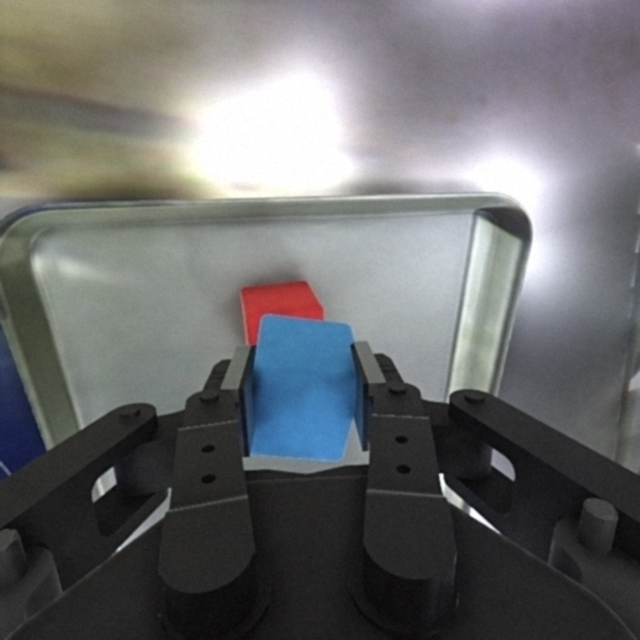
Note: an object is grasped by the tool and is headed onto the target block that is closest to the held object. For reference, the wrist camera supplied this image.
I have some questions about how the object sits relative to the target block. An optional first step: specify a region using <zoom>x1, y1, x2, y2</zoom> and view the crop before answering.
<zoom>180, 240, 420, 480</zoom>
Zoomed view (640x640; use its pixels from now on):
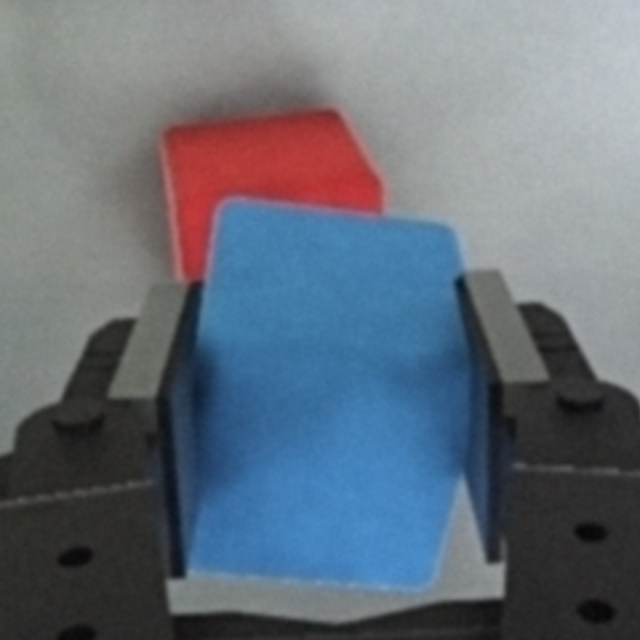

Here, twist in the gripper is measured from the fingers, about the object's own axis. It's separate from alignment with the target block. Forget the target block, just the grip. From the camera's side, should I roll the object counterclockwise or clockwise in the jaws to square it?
counterclockwise

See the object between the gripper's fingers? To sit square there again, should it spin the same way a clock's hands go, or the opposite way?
It should spin the opposite way to a clock's hands, by 10°.

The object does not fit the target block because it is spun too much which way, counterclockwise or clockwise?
clockwise

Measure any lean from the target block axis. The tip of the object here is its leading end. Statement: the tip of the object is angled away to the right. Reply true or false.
true

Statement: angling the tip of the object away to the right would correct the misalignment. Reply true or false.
false

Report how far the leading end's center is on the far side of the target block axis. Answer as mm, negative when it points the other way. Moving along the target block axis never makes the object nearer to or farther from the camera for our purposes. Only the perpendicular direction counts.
-13

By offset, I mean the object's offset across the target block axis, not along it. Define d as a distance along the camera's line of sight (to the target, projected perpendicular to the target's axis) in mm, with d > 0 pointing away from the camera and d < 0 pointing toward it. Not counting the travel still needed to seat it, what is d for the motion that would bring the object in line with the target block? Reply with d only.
13

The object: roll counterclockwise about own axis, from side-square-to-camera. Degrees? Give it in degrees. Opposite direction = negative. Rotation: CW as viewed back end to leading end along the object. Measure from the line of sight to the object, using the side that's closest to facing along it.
-10

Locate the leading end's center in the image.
[321, 317]

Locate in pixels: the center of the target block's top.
[289, 293]

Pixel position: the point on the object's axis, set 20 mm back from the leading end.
[323, 399]

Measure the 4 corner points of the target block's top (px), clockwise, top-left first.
[178, 206], [383, 181], [387, 369], [200, 399]

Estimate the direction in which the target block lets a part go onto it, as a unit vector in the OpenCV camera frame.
[-0.24, -0.43, 0.87]

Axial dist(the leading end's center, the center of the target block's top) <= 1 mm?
no

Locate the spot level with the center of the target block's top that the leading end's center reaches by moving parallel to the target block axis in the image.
[285, 225]

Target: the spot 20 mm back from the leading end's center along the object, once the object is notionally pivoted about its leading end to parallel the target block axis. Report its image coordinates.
[351, 394]
